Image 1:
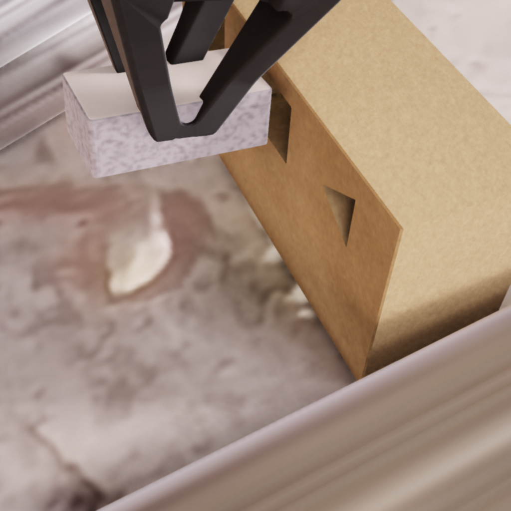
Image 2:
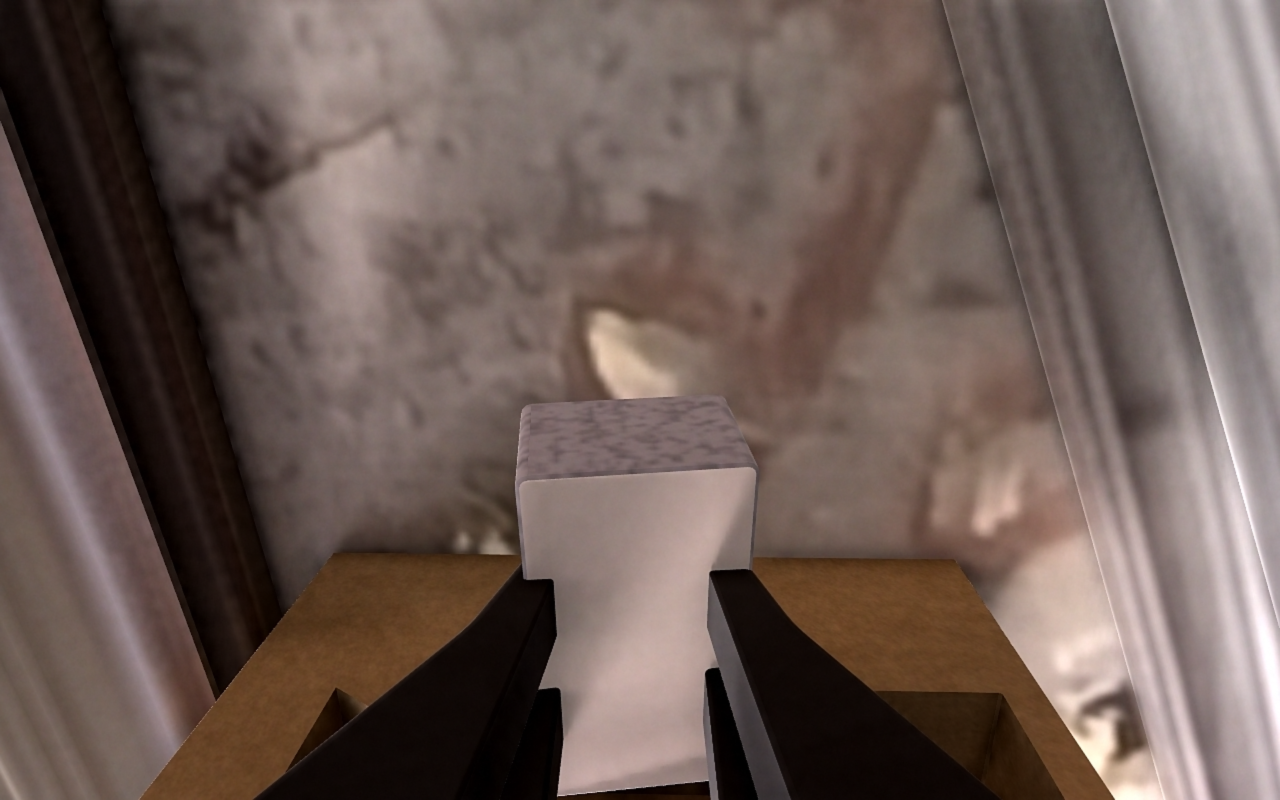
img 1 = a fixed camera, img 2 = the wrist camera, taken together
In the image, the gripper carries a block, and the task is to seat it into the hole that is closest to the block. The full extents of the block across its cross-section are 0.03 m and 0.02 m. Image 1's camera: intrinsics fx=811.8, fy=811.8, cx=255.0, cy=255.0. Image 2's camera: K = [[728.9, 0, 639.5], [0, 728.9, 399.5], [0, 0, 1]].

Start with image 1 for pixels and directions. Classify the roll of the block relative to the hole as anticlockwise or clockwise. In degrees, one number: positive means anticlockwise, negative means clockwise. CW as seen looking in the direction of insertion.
8

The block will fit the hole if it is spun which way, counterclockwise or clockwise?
clockwise

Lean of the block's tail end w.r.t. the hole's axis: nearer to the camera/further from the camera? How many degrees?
Nearer, 3 deg

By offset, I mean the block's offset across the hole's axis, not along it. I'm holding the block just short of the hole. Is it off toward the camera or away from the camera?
It's off toward the camera.

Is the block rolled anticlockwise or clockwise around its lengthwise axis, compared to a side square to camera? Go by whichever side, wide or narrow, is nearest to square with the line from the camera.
Clockwise

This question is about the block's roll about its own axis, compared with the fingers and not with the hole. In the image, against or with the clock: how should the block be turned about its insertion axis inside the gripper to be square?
with the clock

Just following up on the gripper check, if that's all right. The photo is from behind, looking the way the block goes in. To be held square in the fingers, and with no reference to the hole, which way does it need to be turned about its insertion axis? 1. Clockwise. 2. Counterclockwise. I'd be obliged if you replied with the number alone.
1
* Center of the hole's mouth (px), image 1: (266, 104)
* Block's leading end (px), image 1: (251, 94)
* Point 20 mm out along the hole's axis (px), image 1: (210, 119)
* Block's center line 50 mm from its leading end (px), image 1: (102, 120)
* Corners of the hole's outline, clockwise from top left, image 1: (246, 45), (291, 107), (286, 164), (244, 102)
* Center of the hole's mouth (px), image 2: (633, 735)
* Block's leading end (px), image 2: (634, 734)
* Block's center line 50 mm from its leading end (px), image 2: (631, 481)
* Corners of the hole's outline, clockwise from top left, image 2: (548, 684), (725, 688), (736, 796), (525, 791)
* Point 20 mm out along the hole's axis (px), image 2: (632, 642)
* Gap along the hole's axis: 5.5 mm
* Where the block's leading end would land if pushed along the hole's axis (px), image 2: (635, 759)
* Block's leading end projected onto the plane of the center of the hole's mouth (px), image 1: (266, 90)
